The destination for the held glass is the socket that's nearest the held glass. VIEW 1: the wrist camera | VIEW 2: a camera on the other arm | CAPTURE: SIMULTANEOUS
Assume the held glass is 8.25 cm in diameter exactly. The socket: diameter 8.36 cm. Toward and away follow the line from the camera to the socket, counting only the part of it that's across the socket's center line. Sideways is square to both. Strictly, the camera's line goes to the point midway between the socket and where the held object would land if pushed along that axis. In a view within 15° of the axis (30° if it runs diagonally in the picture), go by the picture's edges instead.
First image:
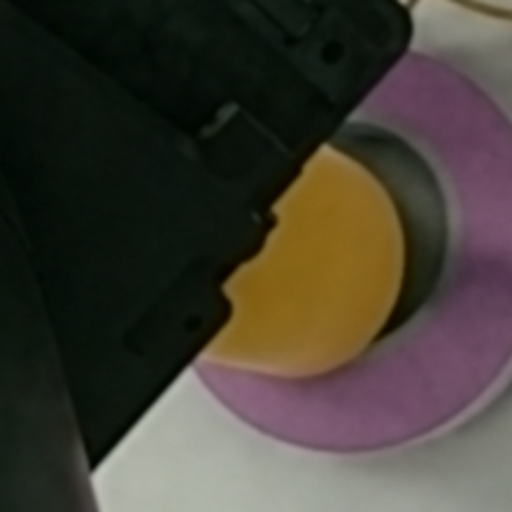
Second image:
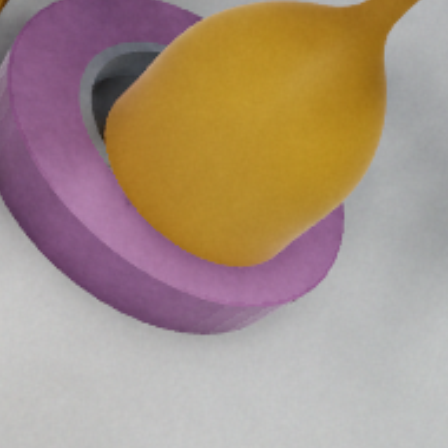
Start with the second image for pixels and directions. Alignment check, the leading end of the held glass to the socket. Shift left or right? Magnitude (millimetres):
left, 13.1 mm
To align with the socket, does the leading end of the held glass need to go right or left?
left
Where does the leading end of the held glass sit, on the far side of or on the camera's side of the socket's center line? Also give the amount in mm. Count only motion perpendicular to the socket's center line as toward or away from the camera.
camera's side, 12.3 mm
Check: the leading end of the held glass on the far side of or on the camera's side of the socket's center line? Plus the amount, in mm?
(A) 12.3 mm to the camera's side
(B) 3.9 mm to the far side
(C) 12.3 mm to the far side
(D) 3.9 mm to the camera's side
A
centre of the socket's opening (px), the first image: (336, 229)
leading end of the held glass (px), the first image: (295, 257)
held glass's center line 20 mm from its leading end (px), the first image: (273, 248)
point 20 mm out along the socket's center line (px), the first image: (316, 219)
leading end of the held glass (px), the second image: (203, 171)
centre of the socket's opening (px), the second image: (190, 135)
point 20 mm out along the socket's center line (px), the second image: (214, 111)
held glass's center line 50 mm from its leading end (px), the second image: (268, 111)
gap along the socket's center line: 1.9 mm
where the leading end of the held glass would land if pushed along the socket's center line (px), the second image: (200, 173)
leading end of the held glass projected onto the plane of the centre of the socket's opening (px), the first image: (297, 257)
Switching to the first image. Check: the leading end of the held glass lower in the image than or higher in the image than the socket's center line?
lower
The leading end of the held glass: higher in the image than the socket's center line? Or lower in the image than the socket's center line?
lower
